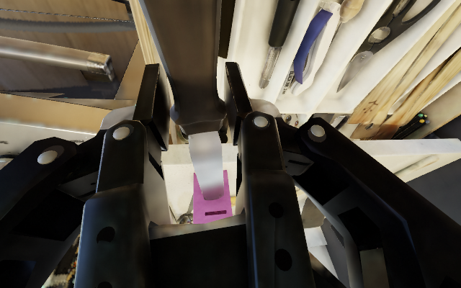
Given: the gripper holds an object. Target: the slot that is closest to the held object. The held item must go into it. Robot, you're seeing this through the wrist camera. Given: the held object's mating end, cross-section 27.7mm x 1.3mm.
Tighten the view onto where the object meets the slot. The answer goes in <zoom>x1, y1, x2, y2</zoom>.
<zoom>150, 160, 250, 260</zoom>
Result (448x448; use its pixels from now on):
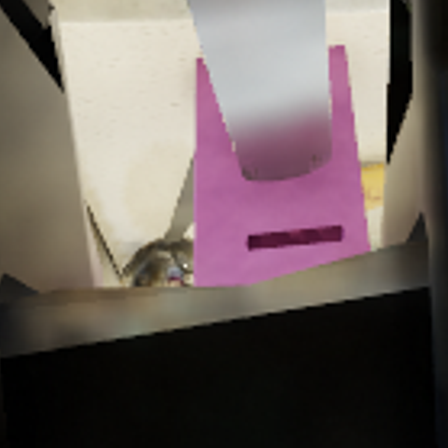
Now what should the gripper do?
Turn the object 6 degrees clockwise, as seen from its tail end. Shift the object 13.0 mm closer to the camera. Then guide it straight in.
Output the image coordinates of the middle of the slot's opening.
(295, 237)
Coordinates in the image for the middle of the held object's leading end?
(288, 177)
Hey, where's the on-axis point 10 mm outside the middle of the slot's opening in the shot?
(295, 228)
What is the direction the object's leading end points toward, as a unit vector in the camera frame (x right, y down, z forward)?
[-0.03, 0.59, 0.81]
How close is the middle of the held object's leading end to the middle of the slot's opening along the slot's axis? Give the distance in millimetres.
Hard to tell from nearly end-on: probably 1 to 29 mm. A look from the side would help.
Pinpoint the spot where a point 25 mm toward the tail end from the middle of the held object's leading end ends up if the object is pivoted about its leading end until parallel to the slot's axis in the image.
(286, 148)
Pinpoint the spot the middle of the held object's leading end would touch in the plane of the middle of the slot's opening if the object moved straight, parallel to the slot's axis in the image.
(289, 197)
